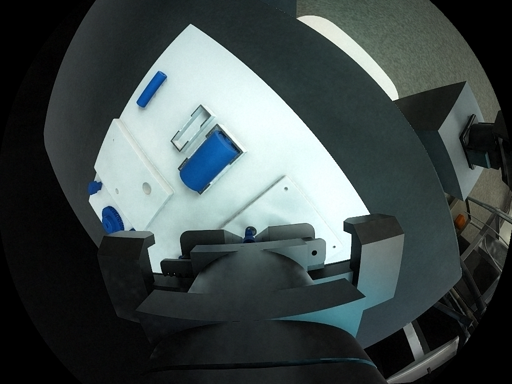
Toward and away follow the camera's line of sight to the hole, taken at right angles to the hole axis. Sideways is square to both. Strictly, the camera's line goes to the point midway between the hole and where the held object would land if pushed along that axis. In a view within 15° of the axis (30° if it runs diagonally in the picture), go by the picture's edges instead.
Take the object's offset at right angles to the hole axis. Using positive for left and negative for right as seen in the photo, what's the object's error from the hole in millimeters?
+2 mm
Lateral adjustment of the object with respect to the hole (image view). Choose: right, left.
Right
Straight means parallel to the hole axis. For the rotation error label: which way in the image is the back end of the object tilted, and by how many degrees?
Right, 10°
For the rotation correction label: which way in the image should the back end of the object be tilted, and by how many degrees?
Left, 10°
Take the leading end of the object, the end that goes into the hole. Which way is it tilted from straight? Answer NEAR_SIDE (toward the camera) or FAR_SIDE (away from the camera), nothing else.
FAR_SIDE
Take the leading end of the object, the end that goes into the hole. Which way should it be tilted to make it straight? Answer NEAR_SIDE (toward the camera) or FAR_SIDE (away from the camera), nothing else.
NEAR_SIDE
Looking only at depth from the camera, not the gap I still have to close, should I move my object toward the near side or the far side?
Toward the far side.
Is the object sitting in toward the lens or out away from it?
in
